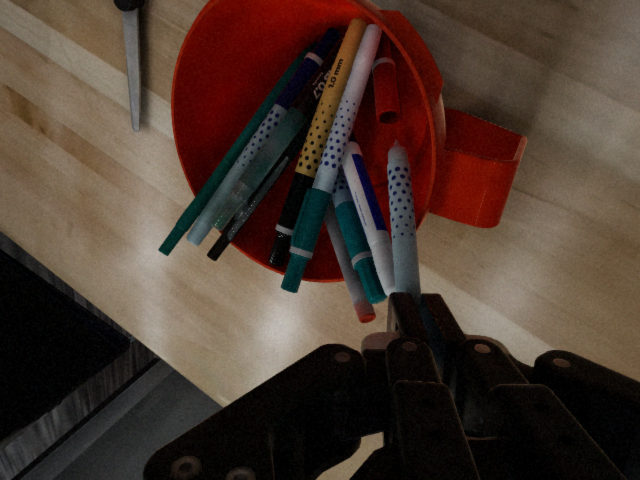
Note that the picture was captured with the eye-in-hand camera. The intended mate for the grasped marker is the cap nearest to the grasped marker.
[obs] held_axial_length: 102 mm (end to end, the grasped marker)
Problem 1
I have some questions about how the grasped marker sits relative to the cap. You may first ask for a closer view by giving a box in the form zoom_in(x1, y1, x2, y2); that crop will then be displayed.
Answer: zoom_in(350, 90, 470, 210)
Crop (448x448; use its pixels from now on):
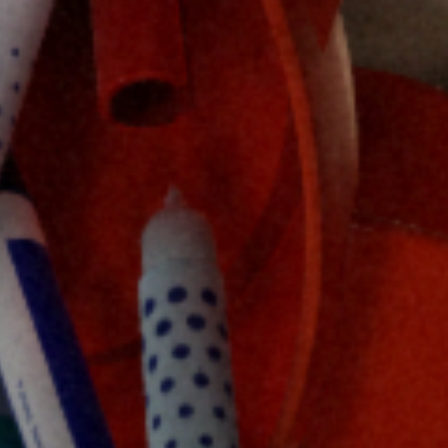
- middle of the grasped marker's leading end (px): (173, 186)
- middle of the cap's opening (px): (145, 104)
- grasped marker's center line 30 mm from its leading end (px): (189, 388)
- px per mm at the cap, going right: 7.9
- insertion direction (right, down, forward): [-0.01, -0.90, 0.43]
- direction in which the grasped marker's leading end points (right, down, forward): [0.02, -0.88, 0.48]
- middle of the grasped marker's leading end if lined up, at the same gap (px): (155, 202)
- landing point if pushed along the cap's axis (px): (163, 88)
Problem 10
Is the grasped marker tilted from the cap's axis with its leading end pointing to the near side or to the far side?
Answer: far side
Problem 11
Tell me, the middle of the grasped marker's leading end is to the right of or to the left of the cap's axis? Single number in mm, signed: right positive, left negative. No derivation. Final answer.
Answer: 2.4
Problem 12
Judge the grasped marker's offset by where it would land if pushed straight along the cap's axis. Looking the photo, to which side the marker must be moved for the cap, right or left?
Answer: Left
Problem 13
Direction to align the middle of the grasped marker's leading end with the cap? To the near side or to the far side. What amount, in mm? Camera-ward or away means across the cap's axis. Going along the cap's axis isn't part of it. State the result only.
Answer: far side, 2.5 mm
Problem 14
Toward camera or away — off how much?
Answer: 2.5 mm toward the camera.
